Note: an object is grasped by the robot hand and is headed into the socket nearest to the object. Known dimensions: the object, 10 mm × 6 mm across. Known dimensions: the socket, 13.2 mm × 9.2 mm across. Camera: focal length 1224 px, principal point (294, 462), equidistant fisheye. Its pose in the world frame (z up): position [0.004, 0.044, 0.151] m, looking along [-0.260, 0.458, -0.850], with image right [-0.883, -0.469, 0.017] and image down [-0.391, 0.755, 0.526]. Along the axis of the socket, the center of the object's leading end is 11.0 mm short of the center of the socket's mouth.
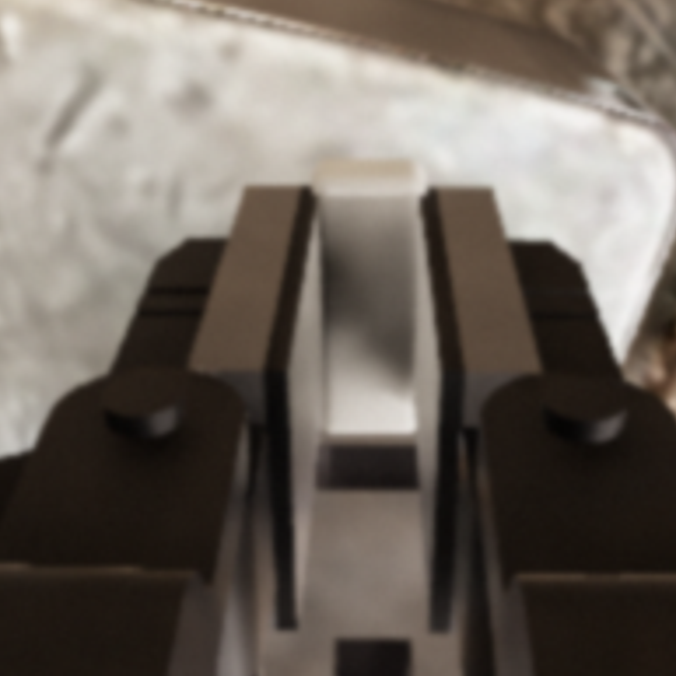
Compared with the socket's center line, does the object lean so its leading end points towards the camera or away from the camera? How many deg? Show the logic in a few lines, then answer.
If it were straight, the object would be seen about 60° from end-on
It's seen about 52° from end-on
Its back end leans 60 - 52 = 8° towards the camera, so its leading end points away from the camera
Final answer: Away, 8°
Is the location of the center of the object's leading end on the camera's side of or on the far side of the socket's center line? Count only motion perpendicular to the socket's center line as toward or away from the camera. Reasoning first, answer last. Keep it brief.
Leading end at (369, 421), socket at (373, 466)
Gap along the axis ≈ 11.0 mm
Pushed straight in, it lands at (368, 511)
Its miss has a component of 44.9 px towards the camera
Scale that way ≈ 5.05 px/mm
Offset = 44.9 / 5.05 = 8.9 mm
Final answer: Camera's side
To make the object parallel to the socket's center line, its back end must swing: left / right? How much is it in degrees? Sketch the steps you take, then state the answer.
Leading end at (369, 421)
20 mm back along its center line: (369, 246)
If it were straight, that would be at (369, 234)
The difference has a component of 0.3 px left
At about 10.91 px/mm, that's 0.3 / 10.91 = 0.0 mm
Its back end leans asin(0.0 / 20) = 0° that way
Final answer: 0°
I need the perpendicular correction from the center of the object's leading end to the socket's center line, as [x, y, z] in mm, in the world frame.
[-1.0, -0.6, -8.8]
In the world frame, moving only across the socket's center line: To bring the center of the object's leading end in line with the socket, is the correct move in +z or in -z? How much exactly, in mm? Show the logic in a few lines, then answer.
Move right ≈ 0.5 mm, along [-0.87, -0.49, 0.07]
Move away from the camera ≈ 8.9 mm, along [-0.06, -0.04, -1.00]
z: 0.5 × 0.07 + 8.9 × -1.0 = -8.9 mm
Final answer: -z, 8.9 mm
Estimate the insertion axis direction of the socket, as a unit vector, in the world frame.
[-0.49, 0.87, 0.00]
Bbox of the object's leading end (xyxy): [319, 402, 419, 440]
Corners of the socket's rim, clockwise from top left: (315, 445), (431, 445), (434, 489), (312, 489)
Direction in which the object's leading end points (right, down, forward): [0.04, 0.77, 0.64]
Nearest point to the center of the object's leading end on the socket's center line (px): (374, 379)
